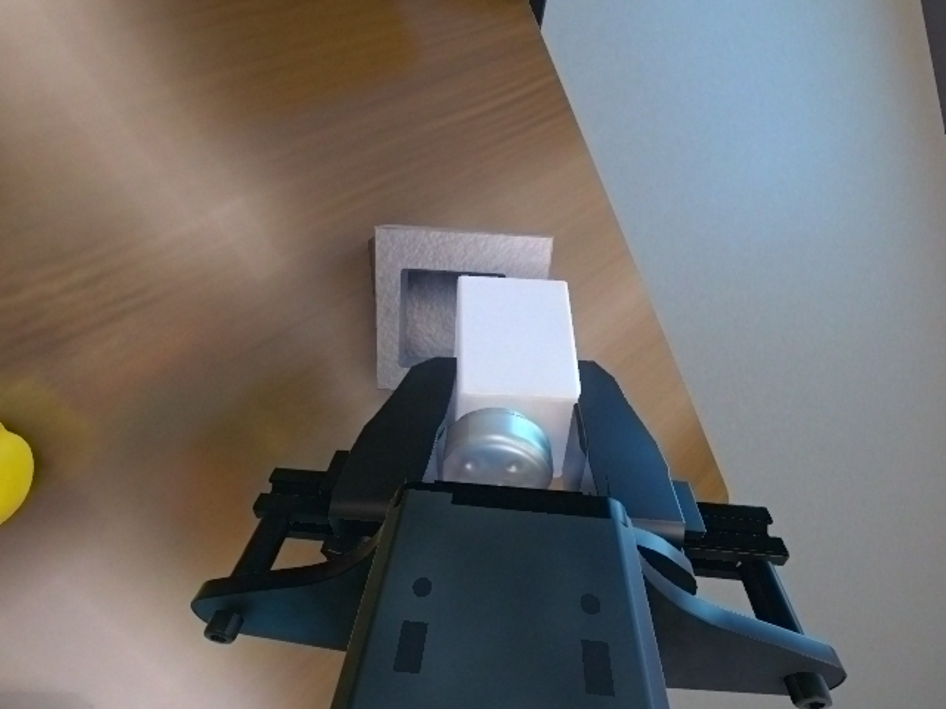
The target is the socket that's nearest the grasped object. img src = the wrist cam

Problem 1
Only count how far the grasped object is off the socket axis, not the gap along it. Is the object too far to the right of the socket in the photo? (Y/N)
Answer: Y

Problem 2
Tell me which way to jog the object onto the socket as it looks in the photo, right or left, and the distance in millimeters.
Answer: Left, 20.3 millimeters

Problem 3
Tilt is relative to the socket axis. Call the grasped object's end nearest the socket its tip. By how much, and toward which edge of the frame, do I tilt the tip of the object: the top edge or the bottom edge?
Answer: 18° toward the bottom edge

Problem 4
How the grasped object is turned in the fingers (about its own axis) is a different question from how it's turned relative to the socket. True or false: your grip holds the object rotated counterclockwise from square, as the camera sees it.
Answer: False

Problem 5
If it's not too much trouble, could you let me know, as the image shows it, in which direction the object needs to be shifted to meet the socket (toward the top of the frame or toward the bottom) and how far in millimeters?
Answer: Toward the bottom of the frame, 1.9 mm

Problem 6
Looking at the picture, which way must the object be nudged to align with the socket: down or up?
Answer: Down

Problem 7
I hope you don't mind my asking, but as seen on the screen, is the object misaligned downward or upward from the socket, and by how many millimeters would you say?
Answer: Upward, 1.9 mm
